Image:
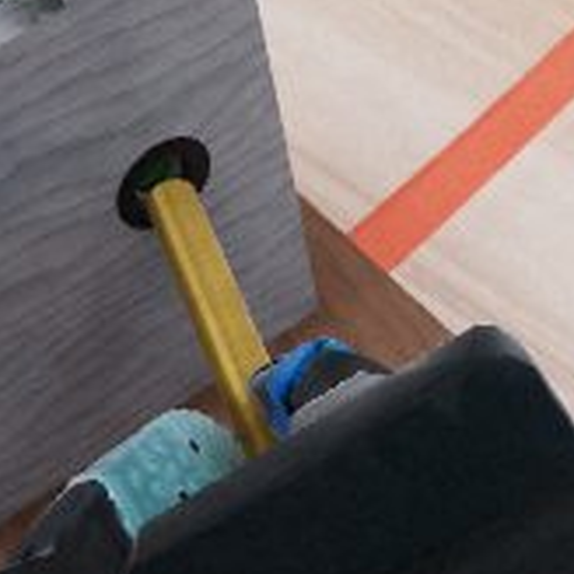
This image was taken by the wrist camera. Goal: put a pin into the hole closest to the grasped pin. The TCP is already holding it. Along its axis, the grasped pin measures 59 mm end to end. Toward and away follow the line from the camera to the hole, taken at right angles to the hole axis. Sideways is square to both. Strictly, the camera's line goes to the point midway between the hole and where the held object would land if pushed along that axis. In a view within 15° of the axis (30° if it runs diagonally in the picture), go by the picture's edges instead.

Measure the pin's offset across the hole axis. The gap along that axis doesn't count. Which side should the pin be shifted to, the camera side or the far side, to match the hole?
The far side, 3.8 mm.
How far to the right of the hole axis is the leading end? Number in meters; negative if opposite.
-0.0007
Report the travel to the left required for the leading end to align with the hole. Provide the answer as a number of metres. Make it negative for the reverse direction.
-0.0007
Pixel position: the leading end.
(169, 195)
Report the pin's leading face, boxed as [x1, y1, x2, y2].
[144, 177, 193, 213]
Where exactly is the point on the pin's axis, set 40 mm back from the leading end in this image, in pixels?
(255, 402)
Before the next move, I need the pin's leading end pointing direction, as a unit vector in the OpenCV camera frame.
[-0.27, -0.62, 0.74]
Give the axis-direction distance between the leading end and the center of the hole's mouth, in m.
0.0056 m
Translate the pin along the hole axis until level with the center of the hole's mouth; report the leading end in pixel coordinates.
(150, 175)
